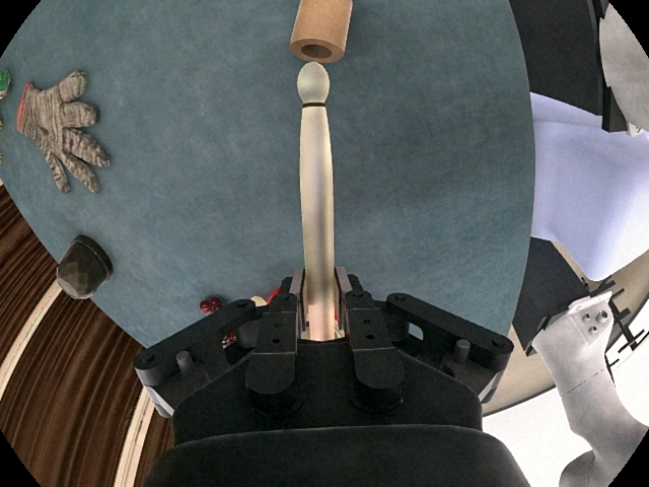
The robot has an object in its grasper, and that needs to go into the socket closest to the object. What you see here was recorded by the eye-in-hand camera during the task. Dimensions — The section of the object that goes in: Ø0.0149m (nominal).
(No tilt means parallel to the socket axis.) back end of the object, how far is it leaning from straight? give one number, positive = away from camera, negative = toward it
+8.6°
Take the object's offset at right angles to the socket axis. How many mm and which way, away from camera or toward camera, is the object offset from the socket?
10.9 mm toward the camera.
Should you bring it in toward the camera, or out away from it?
Out away from it
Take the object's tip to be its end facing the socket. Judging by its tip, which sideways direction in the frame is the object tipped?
Left
